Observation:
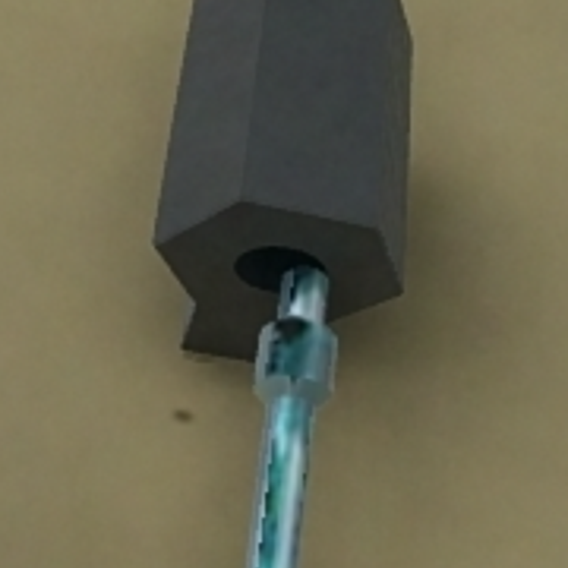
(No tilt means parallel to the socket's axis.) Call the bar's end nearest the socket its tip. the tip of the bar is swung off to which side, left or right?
right
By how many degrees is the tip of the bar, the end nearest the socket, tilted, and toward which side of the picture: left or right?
2° to the right
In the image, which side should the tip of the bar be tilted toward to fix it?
Left
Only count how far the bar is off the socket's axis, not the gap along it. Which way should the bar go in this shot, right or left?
It should go left.
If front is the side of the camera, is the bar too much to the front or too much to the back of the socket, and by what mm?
Too much to the front, 1.6 mm.
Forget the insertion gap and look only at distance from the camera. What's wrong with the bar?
Too close to the camera.
